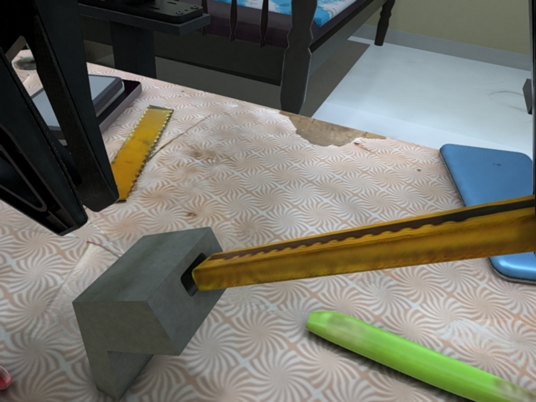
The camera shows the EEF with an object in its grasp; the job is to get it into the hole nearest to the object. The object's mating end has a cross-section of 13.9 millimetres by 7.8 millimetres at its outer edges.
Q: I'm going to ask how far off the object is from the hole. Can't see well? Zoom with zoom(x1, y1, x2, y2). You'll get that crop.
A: zoom(130, 190, 320, 380)
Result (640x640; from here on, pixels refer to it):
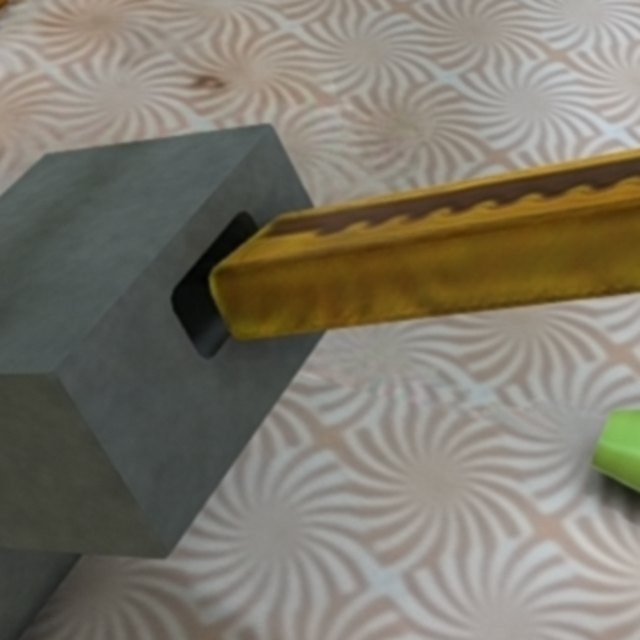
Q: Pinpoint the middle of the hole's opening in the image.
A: (226, 283)
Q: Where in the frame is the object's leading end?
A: (256, 276)
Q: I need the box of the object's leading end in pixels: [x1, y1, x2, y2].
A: [197, 209, 311, 347]
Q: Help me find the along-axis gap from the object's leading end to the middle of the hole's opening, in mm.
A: 1 mm
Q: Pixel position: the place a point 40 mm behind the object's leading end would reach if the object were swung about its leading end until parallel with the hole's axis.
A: (612, 253)
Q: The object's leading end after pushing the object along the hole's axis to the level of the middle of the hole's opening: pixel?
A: (245, 276)
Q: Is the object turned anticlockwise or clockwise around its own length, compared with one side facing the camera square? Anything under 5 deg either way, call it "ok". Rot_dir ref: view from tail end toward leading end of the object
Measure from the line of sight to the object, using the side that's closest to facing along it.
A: Anticlockwise
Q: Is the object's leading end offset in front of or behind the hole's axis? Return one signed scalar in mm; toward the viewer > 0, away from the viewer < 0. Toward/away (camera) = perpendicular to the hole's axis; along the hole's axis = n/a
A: -3
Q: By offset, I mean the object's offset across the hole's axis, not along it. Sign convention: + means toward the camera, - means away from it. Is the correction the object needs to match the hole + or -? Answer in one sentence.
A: The correction is +.
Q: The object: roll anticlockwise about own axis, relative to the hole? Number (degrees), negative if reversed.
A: -10
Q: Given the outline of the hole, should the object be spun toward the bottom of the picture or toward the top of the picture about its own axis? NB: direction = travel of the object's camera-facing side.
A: Down
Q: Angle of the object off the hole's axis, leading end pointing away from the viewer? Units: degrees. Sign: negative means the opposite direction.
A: +4
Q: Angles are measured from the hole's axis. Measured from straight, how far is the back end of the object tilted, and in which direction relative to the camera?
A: 4°, toward the camera
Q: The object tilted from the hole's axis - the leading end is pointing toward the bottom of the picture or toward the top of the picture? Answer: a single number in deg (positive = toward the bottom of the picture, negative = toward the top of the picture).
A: +4
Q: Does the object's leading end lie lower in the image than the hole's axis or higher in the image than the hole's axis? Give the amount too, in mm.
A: Higher, 1 mm
